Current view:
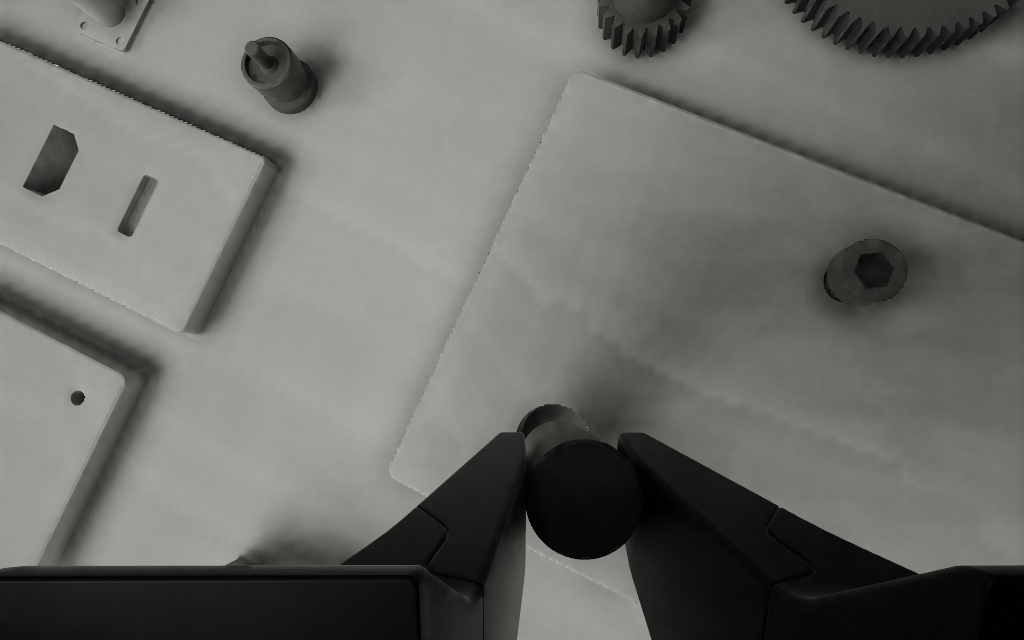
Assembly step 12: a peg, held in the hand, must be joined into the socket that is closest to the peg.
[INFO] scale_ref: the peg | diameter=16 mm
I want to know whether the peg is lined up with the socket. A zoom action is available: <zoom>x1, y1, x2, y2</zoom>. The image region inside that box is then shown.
<zoom>500, 360, 680, 540</zoom>
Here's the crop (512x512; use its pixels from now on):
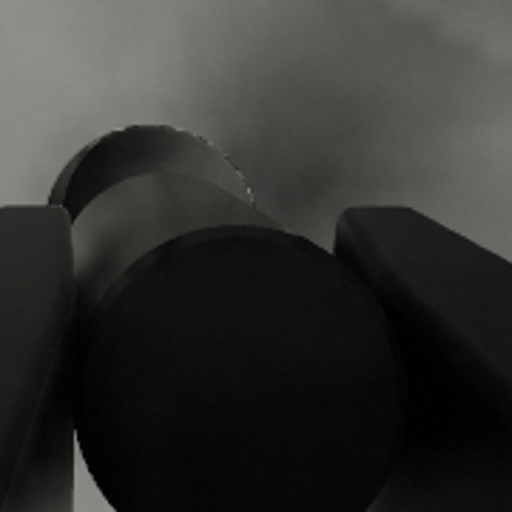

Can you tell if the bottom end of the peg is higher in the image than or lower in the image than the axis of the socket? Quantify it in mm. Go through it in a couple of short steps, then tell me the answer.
Leading end at (164, 281), socket at (150, 232)
Gap along the axis ≈ 10.2 mm
Pushed straight in, it lands at (170, 267)
Its miss has a component of 34.6 px toward the bottom of the picture
Scale that way ≈ 12.86 px/mm
Offset = 34.6 / 12.86 = 2.7 mm
So: Lower, 2.7 mm

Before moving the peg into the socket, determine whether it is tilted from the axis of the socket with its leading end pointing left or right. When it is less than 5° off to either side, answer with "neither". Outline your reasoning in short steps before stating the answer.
Leading end at (164, 281)
30 mm back along its center line: (203, 339)
If it were straight, that would be at (140, 339)
The difference has a component of 62.3 px right
At about 17.42 px/mm, that's 62.3 / 17.42 = 3.6 mm
Its rear end leans asin(3.6 / 30) = 7° that way, so its leading end points left
So: Left

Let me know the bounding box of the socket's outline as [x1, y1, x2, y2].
[45, 126, 256, 341]

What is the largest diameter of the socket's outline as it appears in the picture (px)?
217 px

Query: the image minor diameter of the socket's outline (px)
210 px

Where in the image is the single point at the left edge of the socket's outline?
(44, 231)

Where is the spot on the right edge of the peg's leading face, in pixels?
(273, 281)

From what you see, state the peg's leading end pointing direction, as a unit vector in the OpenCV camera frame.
[0.00, 0.10, 1.00]

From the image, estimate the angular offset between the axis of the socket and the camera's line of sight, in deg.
6°

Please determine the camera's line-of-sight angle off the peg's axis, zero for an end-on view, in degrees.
7°
